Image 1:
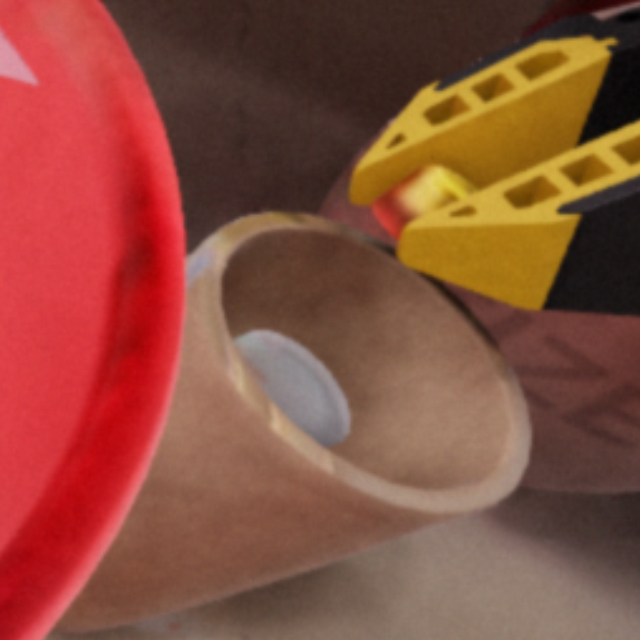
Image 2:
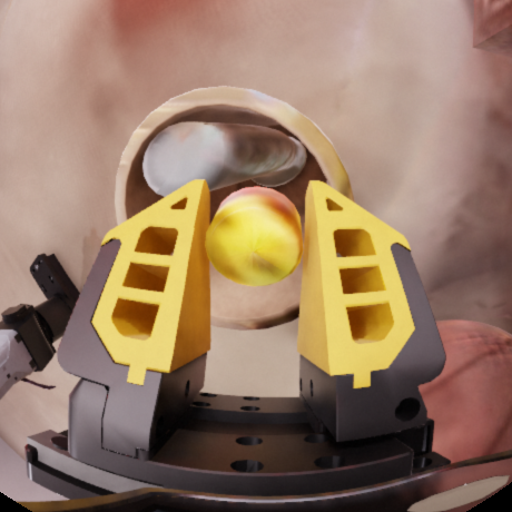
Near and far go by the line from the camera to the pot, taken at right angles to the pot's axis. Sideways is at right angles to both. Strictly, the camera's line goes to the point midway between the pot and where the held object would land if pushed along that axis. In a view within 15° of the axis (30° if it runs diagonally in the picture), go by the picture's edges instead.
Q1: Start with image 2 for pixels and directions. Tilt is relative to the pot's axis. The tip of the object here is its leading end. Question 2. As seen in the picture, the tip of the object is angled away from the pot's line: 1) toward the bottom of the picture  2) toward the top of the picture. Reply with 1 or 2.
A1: 2

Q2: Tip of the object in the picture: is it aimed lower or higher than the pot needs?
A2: higher

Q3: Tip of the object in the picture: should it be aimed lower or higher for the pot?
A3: lower

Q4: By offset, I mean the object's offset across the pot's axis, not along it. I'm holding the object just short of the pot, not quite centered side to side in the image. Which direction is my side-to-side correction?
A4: Leftward.

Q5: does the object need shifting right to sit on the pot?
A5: no

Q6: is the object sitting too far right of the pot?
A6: yes

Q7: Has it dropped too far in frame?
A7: No

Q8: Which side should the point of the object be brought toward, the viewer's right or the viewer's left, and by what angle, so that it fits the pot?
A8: The viewer's right, 10°

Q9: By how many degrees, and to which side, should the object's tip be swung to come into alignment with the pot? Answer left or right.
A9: 10 degrees, right

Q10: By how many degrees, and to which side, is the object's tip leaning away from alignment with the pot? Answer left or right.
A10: 10 degrees, left
